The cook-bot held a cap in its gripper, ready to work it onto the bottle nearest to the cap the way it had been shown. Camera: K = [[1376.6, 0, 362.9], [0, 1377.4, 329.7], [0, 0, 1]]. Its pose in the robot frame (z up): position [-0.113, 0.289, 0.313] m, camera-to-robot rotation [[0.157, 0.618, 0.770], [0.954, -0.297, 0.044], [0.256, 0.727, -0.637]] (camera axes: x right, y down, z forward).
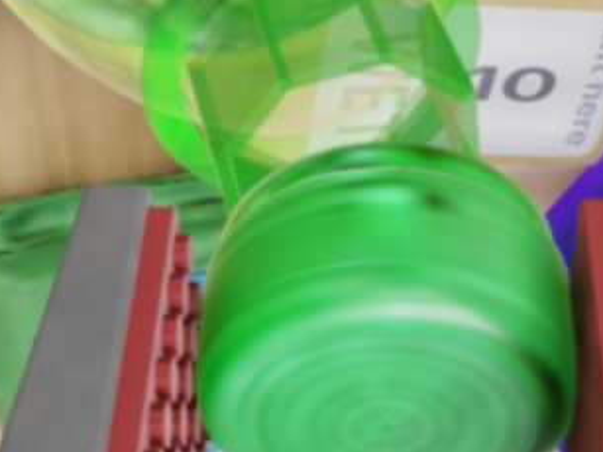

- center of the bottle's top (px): (352, 166)
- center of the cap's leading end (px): (386, 263)
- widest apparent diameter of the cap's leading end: 335 px
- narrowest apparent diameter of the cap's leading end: 228 px
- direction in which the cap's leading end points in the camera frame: [0.01, -0.76, 0.64]
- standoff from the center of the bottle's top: 9.0 mm
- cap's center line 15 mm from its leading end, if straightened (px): (438, 399)
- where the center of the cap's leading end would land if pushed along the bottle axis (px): (359, 192)
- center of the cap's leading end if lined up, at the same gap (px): (380, 237)
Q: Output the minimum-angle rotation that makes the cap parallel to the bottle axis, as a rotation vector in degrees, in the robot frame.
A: [-15, 1, 0]
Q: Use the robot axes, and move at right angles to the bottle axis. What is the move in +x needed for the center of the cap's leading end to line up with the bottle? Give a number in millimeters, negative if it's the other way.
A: -3.3
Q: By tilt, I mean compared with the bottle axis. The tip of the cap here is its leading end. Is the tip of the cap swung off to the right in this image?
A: Yes.
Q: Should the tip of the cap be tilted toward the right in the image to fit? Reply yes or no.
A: no
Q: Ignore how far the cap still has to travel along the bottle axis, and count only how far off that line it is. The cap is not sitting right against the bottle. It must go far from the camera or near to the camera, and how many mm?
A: Near to the camera, by 3.2 mm.
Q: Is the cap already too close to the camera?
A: No
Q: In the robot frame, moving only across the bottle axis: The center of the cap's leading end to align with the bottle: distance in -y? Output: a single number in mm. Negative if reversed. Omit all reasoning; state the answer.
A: +0.1
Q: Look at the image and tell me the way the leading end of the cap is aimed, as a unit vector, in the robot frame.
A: [0.02, 0.27, -0.96]
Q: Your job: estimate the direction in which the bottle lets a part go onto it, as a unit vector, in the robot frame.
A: [0.00, 0.00, -1.00]
